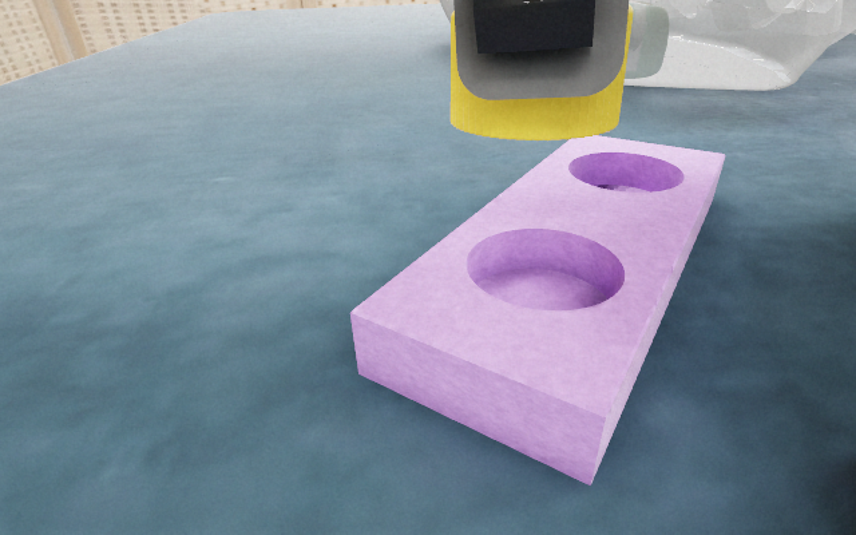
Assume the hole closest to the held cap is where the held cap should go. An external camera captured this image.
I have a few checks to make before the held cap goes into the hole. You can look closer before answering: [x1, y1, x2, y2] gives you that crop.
[350, 50, 700, 400]
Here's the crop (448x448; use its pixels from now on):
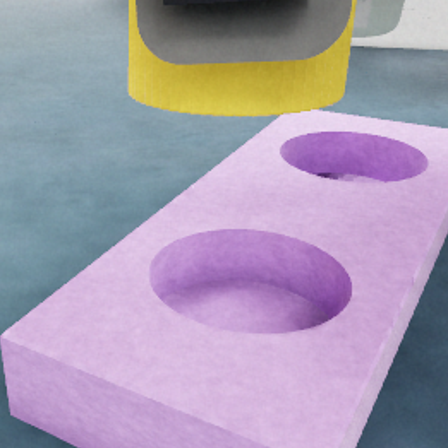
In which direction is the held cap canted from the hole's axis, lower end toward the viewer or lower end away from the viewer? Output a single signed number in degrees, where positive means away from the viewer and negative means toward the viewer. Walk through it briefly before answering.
Lower end at (233, 91)
10 mm back along its center line: (238, 15)
If it were straight, that would be at (238, 16)
The difference has a component of 1.0 px away from the viewer
At about 1.42 px/mm, that's 1.0 / 1.42 = 0.7 mm
Its top leans asin(0.7 / 10) = 4° that way, so its lower end points toward the viewer
Final answer: -4
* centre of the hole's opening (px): (247, 274)
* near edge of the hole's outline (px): (244, 333)
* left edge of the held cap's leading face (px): (130, 89)
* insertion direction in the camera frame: [0.03, 0.85, 0.53]
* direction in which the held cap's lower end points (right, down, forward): [0.03, 0.88, 0.47]
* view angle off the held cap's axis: 78 degrees
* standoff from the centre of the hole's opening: 29.7 mm
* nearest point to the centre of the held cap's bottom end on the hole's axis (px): (266, 93)
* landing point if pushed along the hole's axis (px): (218, 270)
